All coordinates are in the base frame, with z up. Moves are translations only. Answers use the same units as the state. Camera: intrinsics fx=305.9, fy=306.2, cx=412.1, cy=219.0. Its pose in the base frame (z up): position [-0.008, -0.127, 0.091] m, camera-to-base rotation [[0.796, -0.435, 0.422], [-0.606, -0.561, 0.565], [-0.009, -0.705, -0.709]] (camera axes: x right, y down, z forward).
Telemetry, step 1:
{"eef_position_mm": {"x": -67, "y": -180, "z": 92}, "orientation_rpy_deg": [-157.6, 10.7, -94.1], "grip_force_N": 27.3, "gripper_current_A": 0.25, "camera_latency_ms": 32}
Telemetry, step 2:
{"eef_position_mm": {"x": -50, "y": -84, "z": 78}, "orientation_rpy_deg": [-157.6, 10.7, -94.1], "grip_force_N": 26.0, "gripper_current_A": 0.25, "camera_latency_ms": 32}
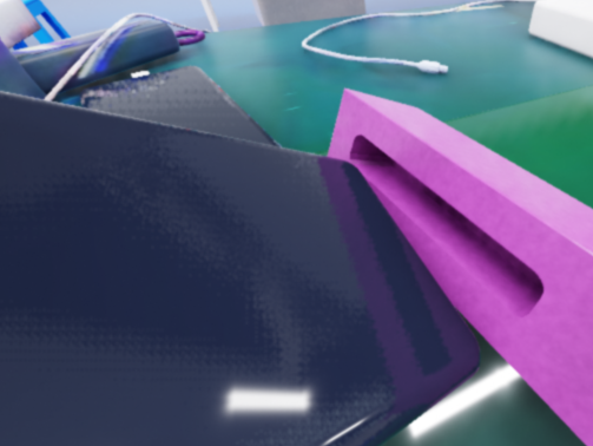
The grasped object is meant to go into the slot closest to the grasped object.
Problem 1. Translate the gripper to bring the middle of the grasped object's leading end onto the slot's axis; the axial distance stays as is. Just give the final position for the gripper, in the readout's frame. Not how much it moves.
{"x": -44, "y": -83, "z": 90}
